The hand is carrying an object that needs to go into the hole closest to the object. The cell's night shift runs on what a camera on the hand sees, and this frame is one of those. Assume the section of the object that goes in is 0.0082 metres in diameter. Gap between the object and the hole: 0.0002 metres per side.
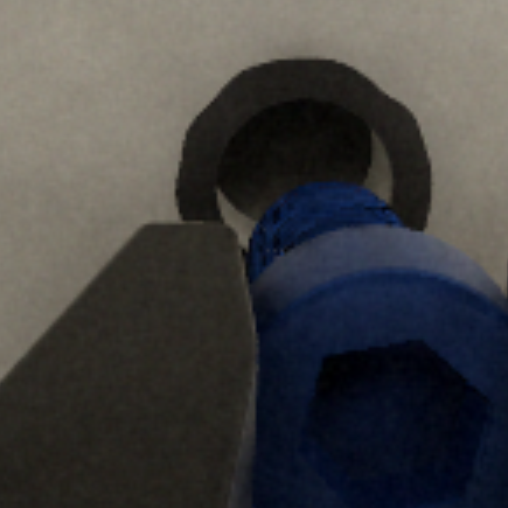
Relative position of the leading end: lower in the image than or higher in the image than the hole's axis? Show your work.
Leading end at [327, 258], hole at [304, 185]
Gap along the axis ≈ 1.0 mm
Pushed straight in, it lands at [326, 253]
Its miss has a component of 67.6 px toward the bottom of the picture
Scale that way ≈ 19.59 px/mm
Offset = 67.6 / 19.59 = 3.5 mm
Final answer: lower
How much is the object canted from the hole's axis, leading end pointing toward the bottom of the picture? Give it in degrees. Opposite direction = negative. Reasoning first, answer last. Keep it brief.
Leading end at [327, 258]
20 mm back along its center line: [369, 367]
If it were straight, that would be at [368, 367]
The difference has a component of 0.3 px toward the bottom of the picture
At about 23.1 px/mm, that's 0.3 / 23.1 = 0.0 mm
Its rear end leans asin(0.0 / 20) = 0° that way
Final answer: 0
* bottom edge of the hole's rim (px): [303, 272]
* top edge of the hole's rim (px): [305, 98]
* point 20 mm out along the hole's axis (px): [340, 281]
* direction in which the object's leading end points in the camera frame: [0.03, -0.12, 0.99]
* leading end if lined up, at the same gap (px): [305, 189]
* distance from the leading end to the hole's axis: 3.6 mm
